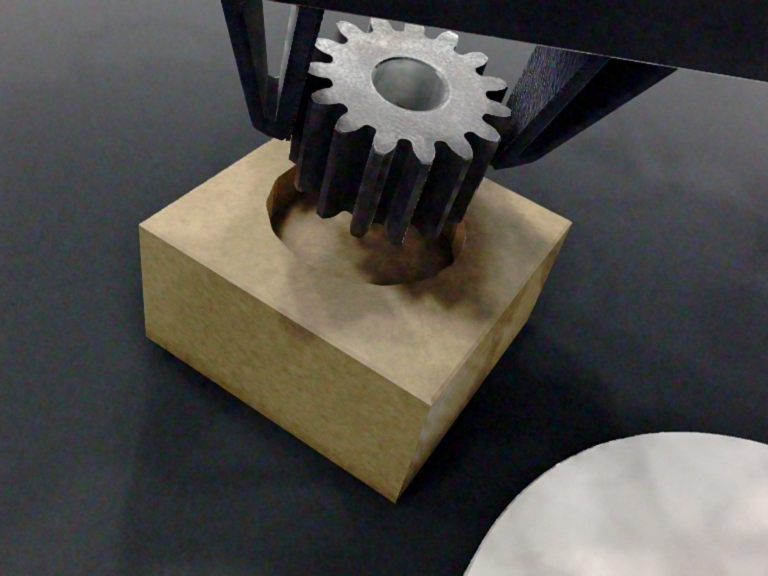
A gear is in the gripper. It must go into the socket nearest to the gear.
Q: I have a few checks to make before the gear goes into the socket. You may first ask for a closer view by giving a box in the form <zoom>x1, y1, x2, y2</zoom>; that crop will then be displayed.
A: <zoom>130, 50, 470, 390</zoom>
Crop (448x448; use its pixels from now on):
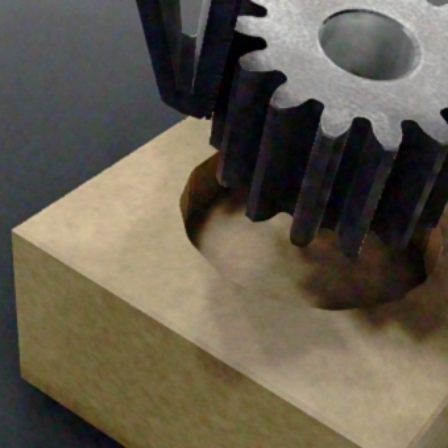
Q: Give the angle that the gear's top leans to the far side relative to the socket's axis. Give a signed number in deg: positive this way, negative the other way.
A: -10
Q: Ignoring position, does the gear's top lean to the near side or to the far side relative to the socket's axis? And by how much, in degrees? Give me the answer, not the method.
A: 10 deg to the near side
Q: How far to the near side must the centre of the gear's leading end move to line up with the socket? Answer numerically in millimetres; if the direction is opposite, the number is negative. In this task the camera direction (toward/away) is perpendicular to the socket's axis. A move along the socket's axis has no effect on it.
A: 8.6
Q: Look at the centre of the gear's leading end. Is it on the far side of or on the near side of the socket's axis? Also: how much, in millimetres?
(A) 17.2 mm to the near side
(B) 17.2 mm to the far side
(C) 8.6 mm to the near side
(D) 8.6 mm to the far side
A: D
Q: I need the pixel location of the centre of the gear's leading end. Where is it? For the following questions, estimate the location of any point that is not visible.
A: (334, 157)
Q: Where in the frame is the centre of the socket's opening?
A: (313, 215)
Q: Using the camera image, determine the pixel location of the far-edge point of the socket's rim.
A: (329, 140)
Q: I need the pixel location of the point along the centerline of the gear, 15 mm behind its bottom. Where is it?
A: (353, 92)
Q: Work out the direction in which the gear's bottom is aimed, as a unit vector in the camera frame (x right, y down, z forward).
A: [-0.21, 0.55, 0.81]
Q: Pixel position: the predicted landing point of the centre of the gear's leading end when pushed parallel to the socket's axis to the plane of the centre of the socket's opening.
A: (327, 186)
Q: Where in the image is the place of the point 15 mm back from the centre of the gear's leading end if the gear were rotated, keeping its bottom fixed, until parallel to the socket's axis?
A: (350, 81)
